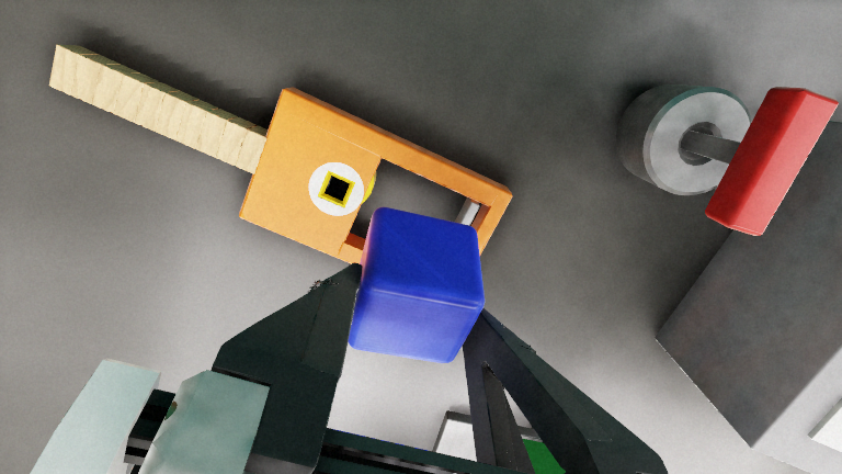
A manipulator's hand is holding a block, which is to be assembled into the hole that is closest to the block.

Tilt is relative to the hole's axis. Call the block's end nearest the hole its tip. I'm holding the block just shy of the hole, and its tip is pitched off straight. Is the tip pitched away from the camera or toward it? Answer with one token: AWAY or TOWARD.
TOWARD
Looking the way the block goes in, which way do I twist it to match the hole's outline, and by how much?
Clockwise, 10°
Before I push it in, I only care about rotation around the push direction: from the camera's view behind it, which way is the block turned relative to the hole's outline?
Counterclockwise
